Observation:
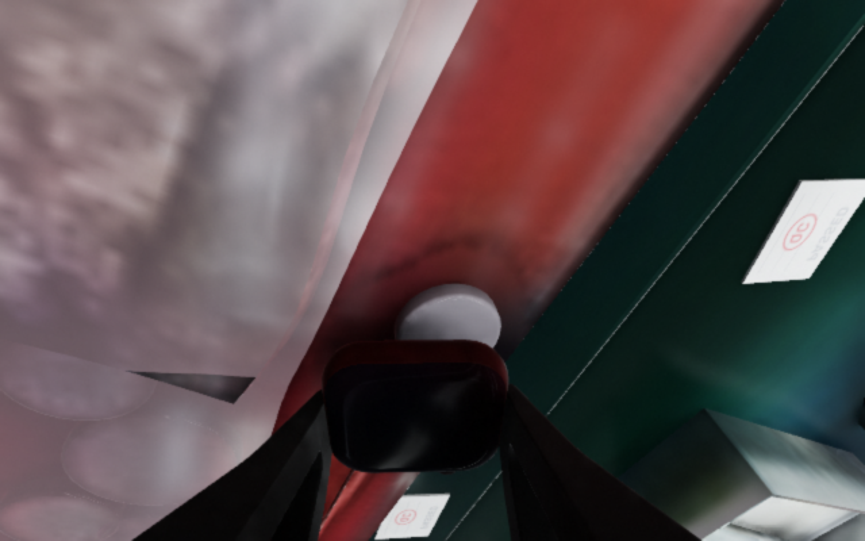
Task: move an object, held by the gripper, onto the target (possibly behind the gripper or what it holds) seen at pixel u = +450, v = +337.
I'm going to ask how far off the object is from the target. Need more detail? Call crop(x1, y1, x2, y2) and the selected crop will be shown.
crop(280, 181, 640, 541)
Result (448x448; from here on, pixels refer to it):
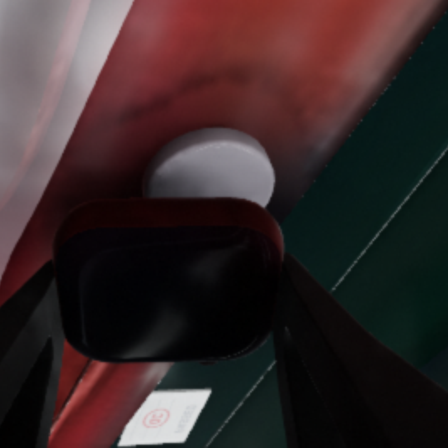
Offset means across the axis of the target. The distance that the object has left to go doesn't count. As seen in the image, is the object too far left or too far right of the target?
Too far left
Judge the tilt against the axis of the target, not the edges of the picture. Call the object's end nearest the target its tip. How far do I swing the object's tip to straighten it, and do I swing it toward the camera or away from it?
6°, toward the camera
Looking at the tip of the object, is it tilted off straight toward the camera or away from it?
Away
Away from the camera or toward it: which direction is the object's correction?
Toward the camera.
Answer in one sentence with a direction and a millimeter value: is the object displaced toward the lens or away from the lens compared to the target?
It is displaced 3 mm away from the lens.
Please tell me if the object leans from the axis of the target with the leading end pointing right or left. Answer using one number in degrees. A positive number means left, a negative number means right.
-7
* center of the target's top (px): (211, 195)
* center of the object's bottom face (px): (168, 260)
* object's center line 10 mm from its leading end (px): (168, 299)
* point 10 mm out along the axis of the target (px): (221, 228)
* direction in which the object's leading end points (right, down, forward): [-0.04, -0.52, 0.86]
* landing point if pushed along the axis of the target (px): (160, 217)
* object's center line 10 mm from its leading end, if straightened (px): (176, 301)
